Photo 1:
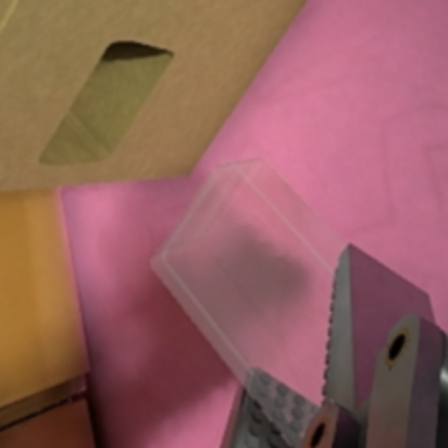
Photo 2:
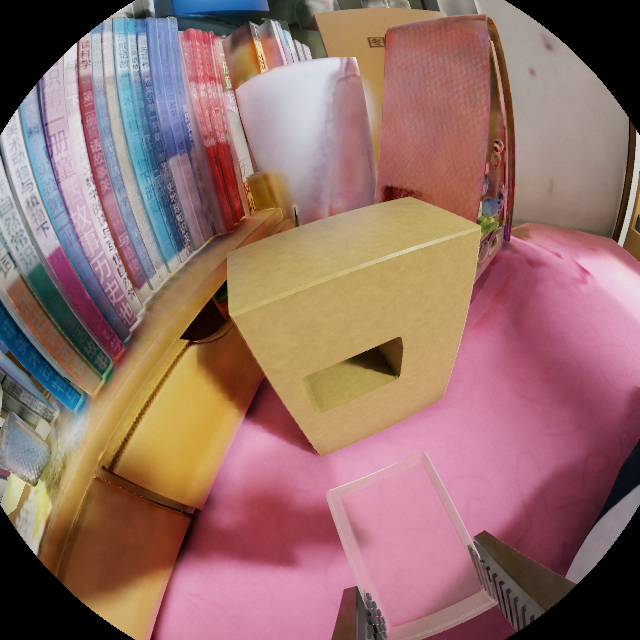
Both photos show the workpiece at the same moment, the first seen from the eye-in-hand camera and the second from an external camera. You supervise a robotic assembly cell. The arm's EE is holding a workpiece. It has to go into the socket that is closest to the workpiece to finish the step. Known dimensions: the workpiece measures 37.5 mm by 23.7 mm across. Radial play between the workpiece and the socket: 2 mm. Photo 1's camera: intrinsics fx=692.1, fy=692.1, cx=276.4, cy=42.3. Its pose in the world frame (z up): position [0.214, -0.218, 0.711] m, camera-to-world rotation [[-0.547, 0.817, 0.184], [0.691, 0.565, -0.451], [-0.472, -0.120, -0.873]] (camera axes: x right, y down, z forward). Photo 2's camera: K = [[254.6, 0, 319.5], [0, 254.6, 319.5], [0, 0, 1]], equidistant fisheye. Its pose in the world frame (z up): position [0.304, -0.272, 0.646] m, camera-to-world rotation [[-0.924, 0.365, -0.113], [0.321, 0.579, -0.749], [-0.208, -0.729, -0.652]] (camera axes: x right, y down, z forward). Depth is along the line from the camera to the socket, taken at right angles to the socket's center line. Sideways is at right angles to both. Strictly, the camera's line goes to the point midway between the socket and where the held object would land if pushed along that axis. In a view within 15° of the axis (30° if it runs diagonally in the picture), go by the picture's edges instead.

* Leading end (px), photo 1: (203, 205)
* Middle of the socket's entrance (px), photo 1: (109, 105)
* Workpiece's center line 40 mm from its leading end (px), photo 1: (302, 319)
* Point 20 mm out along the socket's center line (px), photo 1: (153, 151)
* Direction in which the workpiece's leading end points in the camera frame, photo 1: [-0.66, -0.61, 0.44]
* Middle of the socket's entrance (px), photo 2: (356, 379)
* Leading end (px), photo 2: (377, 475)
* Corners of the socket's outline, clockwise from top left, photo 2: (296, 379), (403, 334), (401, 377), (314, 415)
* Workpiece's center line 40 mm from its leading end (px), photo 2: (419, 570)
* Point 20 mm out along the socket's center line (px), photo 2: (380, 421)
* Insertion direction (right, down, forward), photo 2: [-0.32, -0.58, 0.75]
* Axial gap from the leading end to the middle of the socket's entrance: 33.8 mm
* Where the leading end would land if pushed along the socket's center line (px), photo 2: (343, 405)
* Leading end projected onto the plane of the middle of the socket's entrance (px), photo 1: (130, 128)
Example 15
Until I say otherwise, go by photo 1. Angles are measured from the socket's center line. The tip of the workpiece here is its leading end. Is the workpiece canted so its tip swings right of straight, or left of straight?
Right
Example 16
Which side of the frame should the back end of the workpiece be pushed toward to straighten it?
Right
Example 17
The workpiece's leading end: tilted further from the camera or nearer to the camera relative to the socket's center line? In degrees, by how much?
Nearer, 1°
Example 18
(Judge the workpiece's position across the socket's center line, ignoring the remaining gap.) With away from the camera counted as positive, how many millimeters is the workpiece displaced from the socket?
16.9 mm
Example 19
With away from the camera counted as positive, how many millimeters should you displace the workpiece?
-16.9 mm
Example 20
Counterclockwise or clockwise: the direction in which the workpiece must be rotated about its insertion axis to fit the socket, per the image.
clockwise
